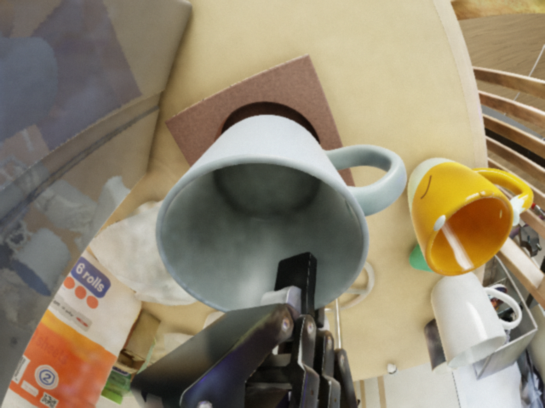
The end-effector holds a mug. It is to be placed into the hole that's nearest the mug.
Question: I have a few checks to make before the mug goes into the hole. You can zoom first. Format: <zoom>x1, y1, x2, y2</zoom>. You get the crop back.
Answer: <zoom>180, 80, 420, 320</zoom>
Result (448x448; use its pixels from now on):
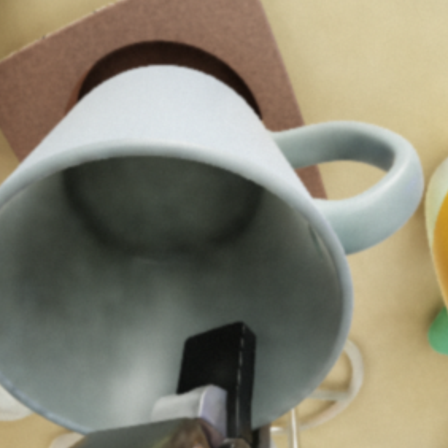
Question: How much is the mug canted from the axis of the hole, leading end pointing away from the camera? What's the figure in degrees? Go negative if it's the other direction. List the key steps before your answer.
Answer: If it were straight, the mug would be seen about 27° from end-on
It's seen about 24° from end-on
Its back end leans 27 - 24 = 3° towards the camera, so its leading end points away from the camera
Answer: 3
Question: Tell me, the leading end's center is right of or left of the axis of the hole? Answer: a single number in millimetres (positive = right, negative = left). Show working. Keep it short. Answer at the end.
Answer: Leading end at (164, 168), hole at (161, 141)
Gap along the axis ≈ 24.7 mm
Pushed straight in, it lands at (171, 142)
Its miss has a component of 9.1 px right
Scale that way ≈ 2.41 px/mm
Offset = 9.1 / 2.41 = 3.8 mm
Answer: 3.8
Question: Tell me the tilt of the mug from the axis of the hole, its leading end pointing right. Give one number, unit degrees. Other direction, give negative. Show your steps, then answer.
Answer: Leading end at (164, 168)
50 mm back along its center line: (157, 241)
If it were straight, that would be at (142, 246)
The difference has a component of 12.9 px right
At about 3.56 px/mm, that's 12.9 / 3.56 = 3.6 mm
Its back end leans asin(3.6 / 50) = 4° that way, so its leading end points left
Answer: -4
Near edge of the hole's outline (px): (190, 44)
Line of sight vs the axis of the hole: 24 degrees
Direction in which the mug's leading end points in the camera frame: [0.02, -0.52, 0.85]
